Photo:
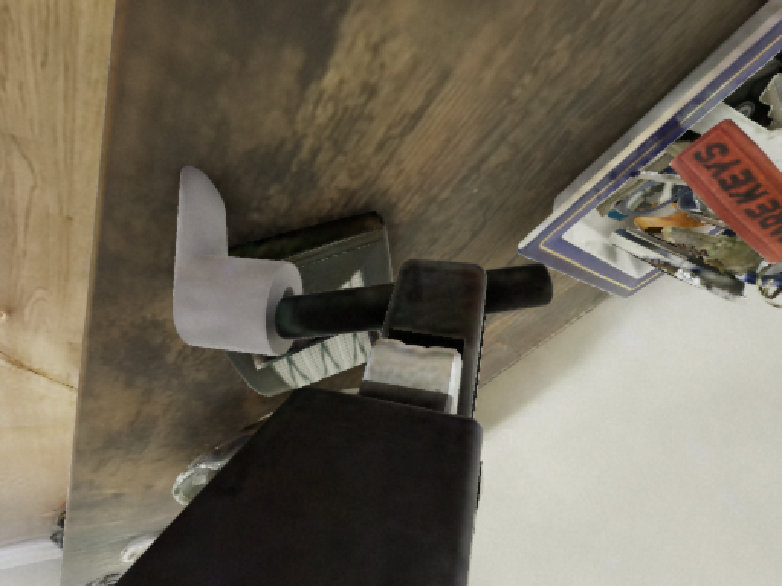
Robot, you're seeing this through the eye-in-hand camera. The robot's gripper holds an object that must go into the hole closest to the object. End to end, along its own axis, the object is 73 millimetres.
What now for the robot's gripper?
Swing the object's tail end 13 degrees down in the image and 3 degrees away from the camera, pivoting on its leading end. Shift the object 0.0031 m up in the image and 0.0086 m away from the camera. Then push it straight in.
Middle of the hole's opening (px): (286, 308)
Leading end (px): (279, 318)
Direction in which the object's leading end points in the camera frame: [-0.98, 0.13, 0.15]
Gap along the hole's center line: 0.0019 m
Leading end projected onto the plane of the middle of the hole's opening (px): (273, 318)
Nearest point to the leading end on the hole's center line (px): (292, 309)
